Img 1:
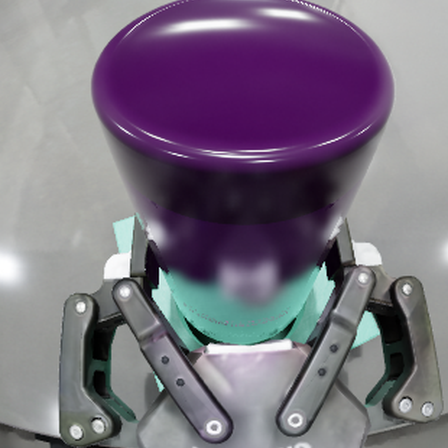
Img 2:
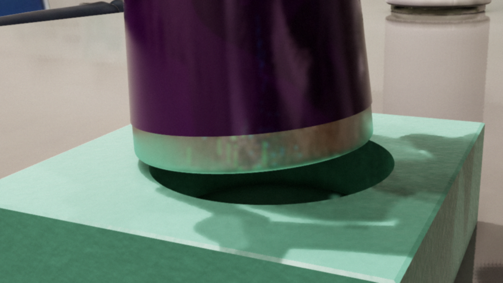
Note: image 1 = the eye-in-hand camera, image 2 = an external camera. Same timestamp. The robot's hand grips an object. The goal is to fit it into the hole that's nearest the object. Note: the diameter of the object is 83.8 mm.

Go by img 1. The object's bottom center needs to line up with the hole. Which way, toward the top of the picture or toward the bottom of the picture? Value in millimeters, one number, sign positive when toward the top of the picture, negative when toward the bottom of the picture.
-7.9

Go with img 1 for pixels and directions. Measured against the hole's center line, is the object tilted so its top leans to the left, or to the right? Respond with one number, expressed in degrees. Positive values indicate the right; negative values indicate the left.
0

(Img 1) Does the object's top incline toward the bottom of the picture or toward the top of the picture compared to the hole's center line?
up
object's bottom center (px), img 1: (240, 278)
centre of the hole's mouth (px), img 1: (240, 291)
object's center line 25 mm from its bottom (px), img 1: (240, 264)
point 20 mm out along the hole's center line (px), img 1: (241, 285)
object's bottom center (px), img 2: (253, 140)
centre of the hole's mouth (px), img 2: (270, 158)
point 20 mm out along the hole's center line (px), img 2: (269, 102)
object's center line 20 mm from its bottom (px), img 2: (248, 85)
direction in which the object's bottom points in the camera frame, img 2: [0.08, 0.97, 0.23]
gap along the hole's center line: 5.1 mm
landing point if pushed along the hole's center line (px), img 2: (254, 154)
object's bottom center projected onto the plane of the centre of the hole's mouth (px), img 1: (240, 279)

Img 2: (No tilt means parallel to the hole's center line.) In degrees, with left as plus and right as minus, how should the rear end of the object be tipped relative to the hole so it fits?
-3°

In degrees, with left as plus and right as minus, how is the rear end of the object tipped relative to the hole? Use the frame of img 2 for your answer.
+3°
